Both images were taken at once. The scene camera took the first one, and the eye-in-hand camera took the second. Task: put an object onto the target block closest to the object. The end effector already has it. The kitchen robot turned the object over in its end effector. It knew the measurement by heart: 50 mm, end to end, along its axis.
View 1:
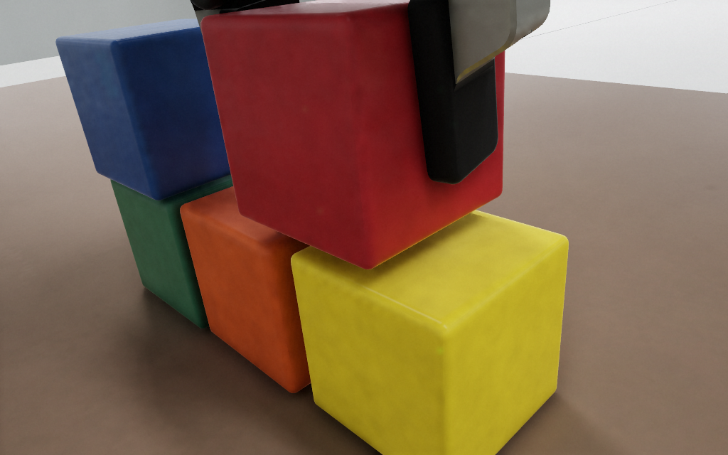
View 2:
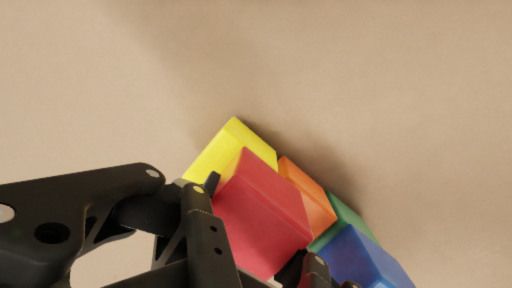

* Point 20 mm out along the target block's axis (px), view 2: (223, 188)
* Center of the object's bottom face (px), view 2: (249, 193)
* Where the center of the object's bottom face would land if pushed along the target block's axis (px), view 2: (250, 189)
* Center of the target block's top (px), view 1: (427, 244)
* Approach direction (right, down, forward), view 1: [0.09, 0.90, 0.43]
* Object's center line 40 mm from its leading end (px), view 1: (354, 47)
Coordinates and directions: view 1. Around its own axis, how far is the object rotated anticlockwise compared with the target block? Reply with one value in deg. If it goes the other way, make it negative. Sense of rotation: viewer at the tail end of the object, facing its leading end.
0
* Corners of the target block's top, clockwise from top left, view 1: (286, 253), (417, 190), (572, 234), (442, 330)
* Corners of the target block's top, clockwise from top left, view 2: (223, 126), (279, 173), (234, 219), (180, 178)
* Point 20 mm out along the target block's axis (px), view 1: (424, 167)
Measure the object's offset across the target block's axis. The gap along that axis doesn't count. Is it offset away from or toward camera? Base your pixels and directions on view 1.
Away
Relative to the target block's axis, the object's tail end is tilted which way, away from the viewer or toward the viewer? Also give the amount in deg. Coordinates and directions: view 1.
0°
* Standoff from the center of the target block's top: 6.2 mm
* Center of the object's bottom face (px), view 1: (369, 207)
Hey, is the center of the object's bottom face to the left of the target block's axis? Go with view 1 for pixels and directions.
Yes
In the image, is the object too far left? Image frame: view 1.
Yes
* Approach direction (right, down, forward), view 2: [0.05, -0.27, 0.96]
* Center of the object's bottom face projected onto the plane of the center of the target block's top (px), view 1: (371, 228)
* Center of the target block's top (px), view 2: (229, 175)
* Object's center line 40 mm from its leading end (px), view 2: (243, 230)
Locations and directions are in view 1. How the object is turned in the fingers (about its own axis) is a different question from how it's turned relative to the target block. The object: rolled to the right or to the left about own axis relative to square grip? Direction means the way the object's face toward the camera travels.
Left
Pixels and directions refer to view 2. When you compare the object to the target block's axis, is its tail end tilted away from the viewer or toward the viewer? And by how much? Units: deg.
0°
